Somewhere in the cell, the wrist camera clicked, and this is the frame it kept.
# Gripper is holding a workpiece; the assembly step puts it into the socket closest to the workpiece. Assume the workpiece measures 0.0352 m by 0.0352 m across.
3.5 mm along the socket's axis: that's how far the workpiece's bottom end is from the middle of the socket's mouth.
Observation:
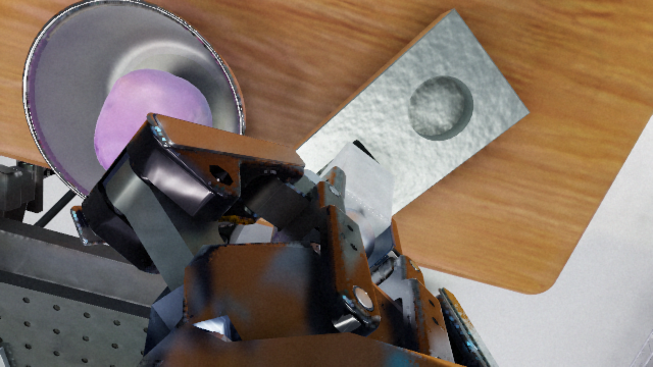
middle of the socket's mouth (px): x=353, y=179
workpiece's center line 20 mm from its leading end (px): x=351, y=193
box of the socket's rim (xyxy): [311, 138, 396, 218]
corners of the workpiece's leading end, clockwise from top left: x=348, y=139, x=396, y=176, x=358, y=217, x=312, y=183
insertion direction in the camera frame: [0.06, -0.33, 0.94]
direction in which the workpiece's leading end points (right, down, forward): [0.13, -0.37, 0.92]
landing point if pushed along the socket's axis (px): x=353, y=178

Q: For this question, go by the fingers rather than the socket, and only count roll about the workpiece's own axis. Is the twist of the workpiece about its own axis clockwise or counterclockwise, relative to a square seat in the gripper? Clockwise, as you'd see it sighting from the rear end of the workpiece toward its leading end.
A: counterclockwise

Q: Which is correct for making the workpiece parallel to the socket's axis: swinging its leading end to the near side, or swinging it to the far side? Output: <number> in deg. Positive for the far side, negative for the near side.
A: 2

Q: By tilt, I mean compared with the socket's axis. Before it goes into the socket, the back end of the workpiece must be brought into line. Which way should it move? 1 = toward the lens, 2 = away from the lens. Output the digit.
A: 1

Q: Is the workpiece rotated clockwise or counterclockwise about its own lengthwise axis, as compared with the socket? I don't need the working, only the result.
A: counterclockwise

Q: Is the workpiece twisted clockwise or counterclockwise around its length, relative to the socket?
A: counterclockwise

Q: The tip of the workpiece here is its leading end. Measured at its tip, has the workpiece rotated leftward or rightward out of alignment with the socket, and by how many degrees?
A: Rightward, 5°

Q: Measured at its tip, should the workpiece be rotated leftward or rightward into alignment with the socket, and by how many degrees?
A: Leftward, 5°
